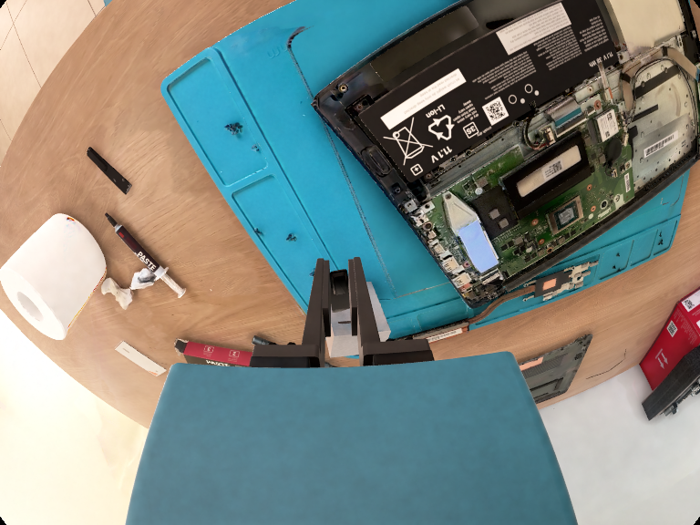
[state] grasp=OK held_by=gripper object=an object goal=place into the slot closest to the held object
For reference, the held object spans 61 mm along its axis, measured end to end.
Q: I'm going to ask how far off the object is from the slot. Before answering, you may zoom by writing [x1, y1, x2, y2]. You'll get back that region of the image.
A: [280, 240, 400, 360]
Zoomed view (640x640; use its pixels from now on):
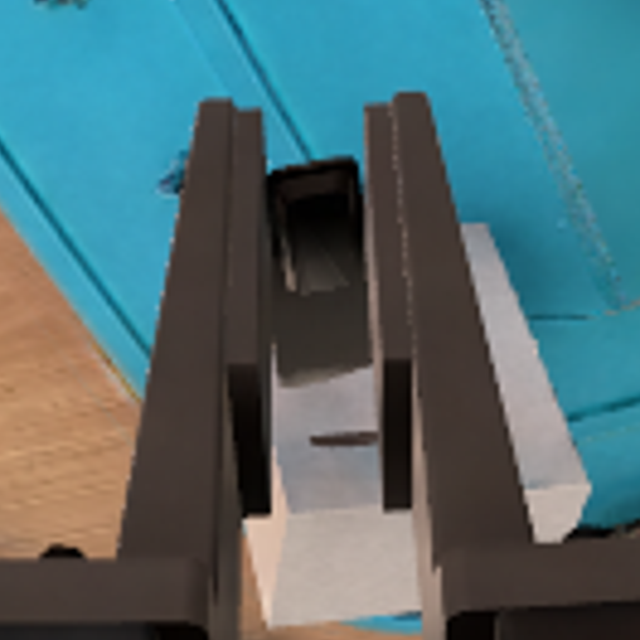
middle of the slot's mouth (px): [362, 438]
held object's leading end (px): [329, 377]
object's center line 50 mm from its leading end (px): [317, 216]
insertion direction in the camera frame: [-0.14, 0.77, 0.62]
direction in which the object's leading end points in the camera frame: [0.00, 0.51, 0.86]
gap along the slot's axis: 14 mm
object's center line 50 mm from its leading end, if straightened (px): [381, 101]
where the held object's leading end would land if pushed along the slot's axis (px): [317, 437]
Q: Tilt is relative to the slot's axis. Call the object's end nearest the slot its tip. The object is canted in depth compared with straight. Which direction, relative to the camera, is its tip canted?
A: Away from the camera
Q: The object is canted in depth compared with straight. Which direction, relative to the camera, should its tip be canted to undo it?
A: Toward the camera
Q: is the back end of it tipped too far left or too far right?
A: left
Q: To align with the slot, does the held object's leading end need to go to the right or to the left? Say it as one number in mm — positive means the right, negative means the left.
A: 6
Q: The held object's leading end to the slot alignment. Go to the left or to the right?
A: right
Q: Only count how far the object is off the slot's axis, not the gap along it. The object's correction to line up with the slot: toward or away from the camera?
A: Away
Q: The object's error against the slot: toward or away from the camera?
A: Toward
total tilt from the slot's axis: 22°
